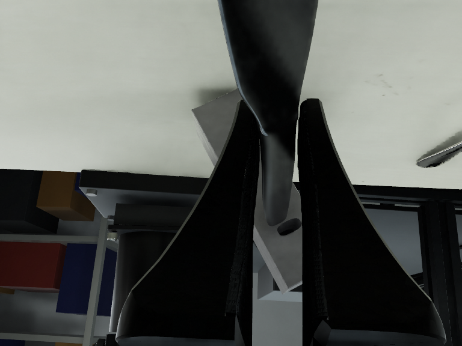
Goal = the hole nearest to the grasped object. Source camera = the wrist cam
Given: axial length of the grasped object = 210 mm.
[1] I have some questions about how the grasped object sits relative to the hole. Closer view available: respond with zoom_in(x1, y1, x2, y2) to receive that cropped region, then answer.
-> zoom_in(230, 170, 330, 270)
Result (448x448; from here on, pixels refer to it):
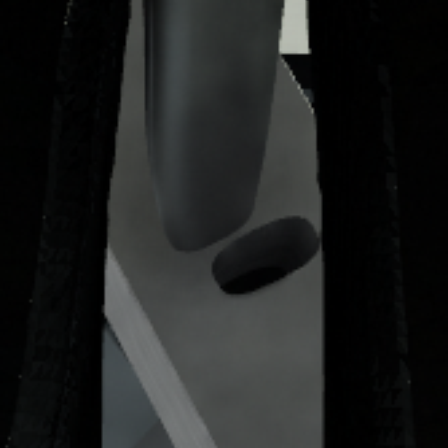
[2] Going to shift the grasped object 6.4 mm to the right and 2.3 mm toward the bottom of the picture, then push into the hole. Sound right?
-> Not yet. Swing the grasped object's rear end 4° to the right, pivoting on its leading end. Then make that move, and slide it straight in.
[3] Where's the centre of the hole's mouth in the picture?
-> [265, 254]
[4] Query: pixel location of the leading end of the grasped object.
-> [208, 223]
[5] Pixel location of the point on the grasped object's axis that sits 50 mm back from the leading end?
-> [209, 83]
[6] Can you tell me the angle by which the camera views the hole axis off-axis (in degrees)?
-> 14°
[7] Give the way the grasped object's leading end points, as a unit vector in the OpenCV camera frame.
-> [0.09, 0.33, 0.94]
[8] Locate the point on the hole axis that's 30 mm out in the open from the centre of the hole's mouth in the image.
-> [295, 185]
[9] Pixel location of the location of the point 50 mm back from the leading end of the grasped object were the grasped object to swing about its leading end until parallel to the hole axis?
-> [249, 83]
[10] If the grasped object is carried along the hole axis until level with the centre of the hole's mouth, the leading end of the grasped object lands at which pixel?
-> [205, 234]
